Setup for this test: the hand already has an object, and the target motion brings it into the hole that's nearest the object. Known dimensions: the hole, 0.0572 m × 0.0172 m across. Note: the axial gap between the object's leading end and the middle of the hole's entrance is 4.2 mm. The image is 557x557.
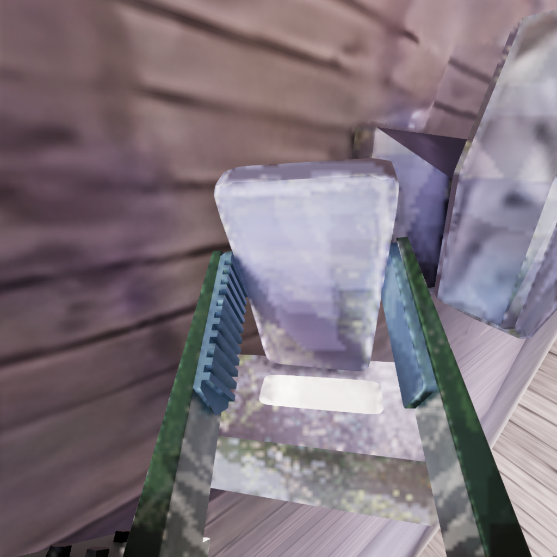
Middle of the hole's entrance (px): x=318, y=392
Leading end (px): x=316, y=357
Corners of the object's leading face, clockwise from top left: x=273, y=344, x=365, y=351, x=366, y=373, x=269, y=363
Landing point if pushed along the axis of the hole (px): x=317, y=363

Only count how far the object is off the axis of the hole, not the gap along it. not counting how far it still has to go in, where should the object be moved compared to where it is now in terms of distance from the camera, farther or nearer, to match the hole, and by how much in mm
nearer, 17.4 mm

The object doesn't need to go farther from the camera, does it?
No, it doesn't.

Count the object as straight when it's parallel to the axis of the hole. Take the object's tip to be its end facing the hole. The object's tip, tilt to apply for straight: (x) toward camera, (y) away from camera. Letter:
x

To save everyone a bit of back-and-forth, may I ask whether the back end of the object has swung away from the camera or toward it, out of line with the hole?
Toward
